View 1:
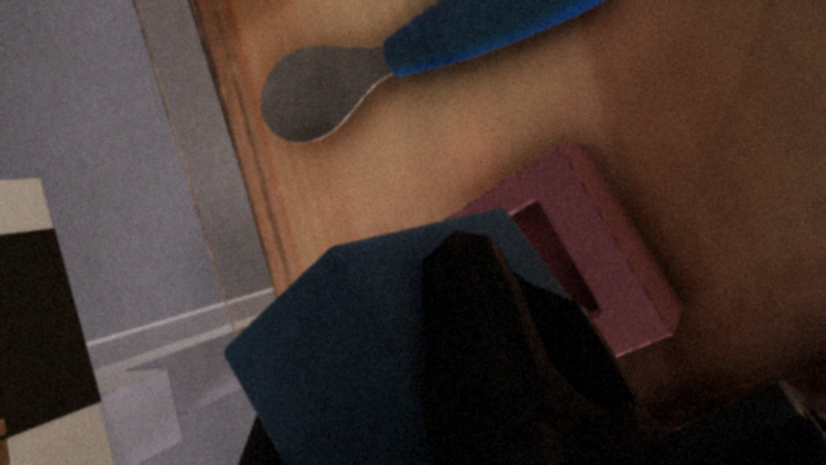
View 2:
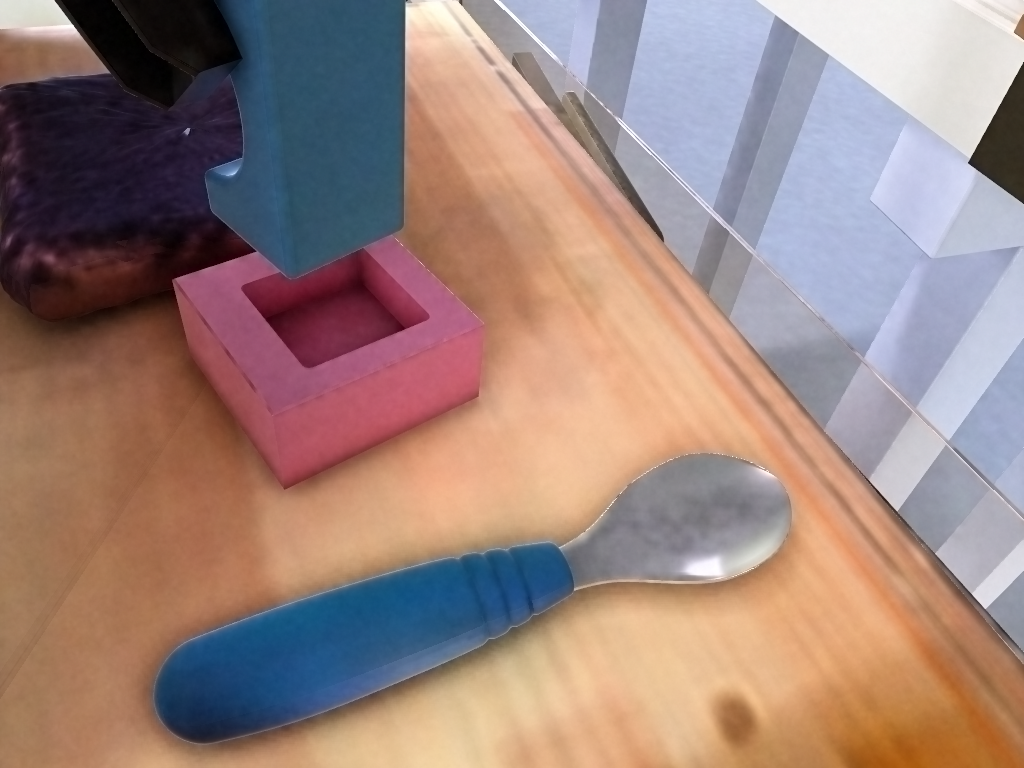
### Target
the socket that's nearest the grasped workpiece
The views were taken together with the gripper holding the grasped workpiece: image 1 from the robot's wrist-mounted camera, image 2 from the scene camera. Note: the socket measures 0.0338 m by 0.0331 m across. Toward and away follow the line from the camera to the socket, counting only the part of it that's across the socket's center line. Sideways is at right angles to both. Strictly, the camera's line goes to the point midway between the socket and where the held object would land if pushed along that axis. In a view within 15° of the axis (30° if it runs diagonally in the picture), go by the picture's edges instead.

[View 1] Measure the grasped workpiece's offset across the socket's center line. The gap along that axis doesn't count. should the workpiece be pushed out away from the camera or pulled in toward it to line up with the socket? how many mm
pushed out away from the camera, 4.7 mm

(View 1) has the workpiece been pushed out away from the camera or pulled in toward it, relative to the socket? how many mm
pulled in toward the camera, 4.7 mm

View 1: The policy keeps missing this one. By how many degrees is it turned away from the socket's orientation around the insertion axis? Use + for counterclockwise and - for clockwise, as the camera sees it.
7°

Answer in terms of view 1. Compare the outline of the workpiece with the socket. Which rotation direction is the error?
Counterclockwise
